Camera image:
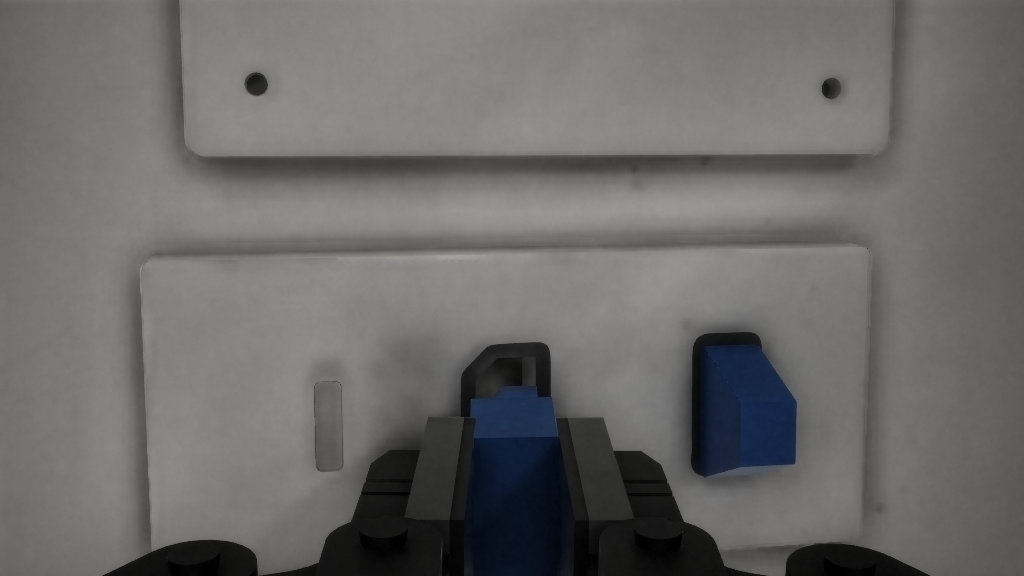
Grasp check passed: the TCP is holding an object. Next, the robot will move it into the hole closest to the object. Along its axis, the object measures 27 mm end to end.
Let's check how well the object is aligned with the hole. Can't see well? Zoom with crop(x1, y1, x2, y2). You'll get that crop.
crop(450, 280, 700, 530)
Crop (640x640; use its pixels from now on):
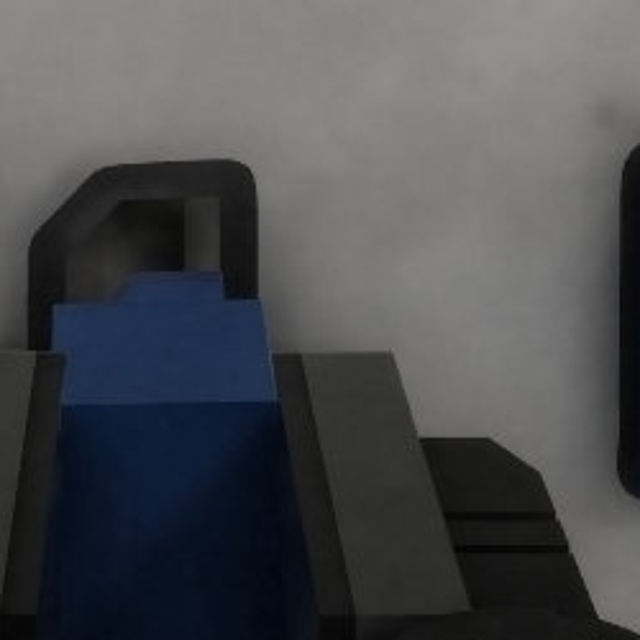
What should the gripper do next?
Tilt the object's back end 10 degrees right and 6 degrees up in the image, pivoting on its leading end. Move the object 1 mm left and 4 mm up in the image. Then push it straight in.
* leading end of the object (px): (158, 409)
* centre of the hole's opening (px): (143, 346)
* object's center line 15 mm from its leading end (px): (162, 502)
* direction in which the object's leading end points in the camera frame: [-0.01, -0.22, 0.98]
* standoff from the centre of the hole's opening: 2 mm
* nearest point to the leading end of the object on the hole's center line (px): (148, 352)
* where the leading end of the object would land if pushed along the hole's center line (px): (154, 403)
